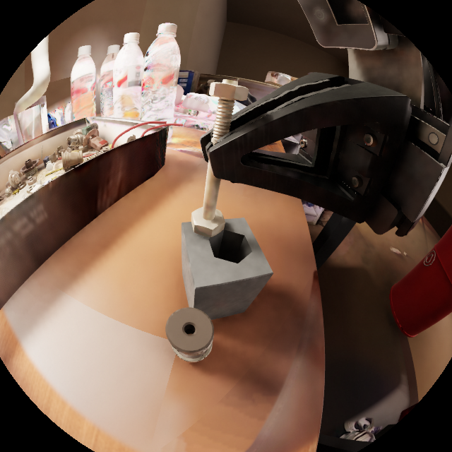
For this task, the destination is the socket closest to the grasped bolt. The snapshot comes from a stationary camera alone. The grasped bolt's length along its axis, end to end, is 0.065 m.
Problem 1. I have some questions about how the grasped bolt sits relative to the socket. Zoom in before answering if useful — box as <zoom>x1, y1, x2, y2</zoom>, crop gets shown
<zoom>120, 80, 330, 290</zoom>
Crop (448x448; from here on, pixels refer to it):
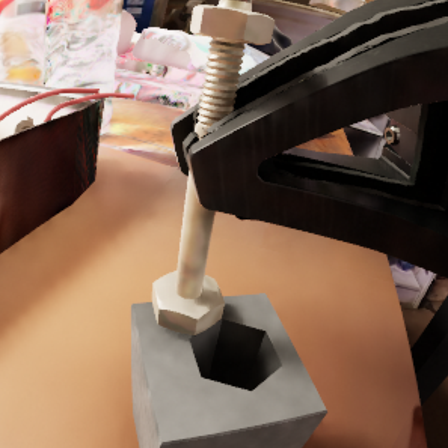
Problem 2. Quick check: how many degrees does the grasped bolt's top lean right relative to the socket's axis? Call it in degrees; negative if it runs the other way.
-0.4
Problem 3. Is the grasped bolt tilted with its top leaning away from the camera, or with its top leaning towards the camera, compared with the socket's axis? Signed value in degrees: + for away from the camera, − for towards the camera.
0.2
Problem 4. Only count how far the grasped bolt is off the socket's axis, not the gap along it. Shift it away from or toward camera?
Toward
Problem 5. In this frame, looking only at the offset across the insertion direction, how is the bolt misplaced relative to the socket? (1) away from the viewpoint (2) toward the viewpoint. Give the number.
1
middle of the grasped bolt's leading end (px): (185, 310)
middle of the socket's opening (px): (235, 352)
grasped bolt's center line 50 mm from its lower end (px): (219, 90)
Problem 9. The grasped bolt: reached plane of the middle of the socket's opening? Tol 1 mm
yes
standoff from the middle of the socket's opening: 0 mm
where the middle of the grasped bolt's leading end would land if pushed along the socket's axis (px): (185, 312)
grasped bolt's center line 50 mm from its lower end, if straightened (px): (221, 90)
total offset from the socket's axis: 16 mm
